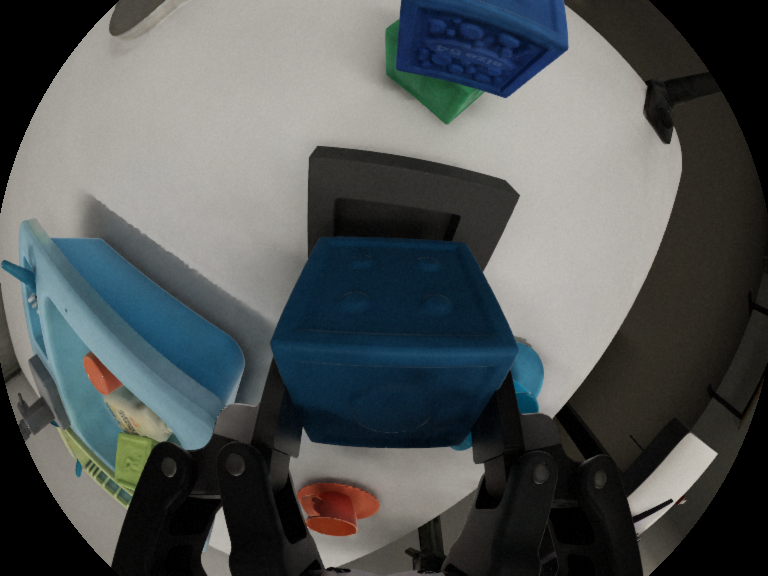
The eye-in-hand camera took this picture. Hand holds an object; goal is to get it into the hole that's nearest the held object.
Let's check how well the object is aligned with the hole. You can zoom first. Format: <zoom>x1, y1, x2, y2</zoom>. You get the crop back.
<zoom>250, 170, 600, 520</zoom>
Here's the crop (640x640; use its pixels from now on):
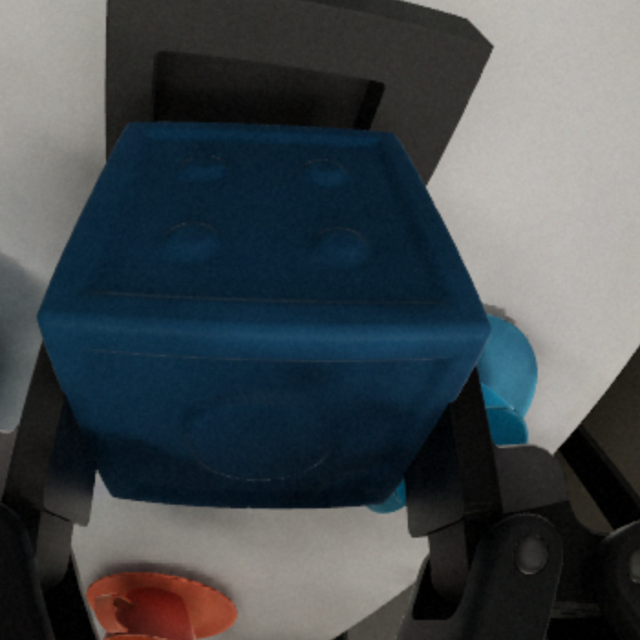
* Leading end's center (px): (255, 231)
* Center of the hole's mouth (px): (253, 156)
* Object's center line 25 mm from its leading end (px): (255, 312)
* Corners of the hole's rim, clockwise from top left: (153, 49), (387, 83), (326, 236), (144, 219)
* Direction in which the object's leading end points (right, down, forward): [0.02, -0.58, 0.81]
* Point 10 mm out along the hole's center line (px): (255, 181)
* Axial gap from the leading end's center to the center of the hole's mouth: 27 mm
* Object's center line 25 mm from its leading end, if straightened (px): (261, 325)
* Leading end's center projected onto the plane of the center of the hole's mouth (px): (251, 157)
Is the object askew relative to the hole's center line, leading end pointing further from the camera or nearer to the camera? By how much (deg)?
10° further
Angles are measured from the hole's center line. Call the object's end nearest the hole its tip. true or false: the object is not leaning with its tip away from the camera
false
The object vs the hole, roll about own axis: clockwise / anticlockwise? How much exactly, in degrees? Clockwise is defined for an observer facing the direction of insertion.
8° anticlockwise
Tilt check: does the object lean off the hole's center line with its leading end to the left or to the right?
Right
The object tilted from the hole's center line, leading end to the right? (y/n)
Yes
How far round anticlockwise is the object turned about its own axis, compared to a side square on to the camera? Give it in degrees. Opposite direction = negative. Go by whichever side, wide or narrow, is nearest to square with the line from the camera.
-3
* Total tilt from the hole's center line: 10°
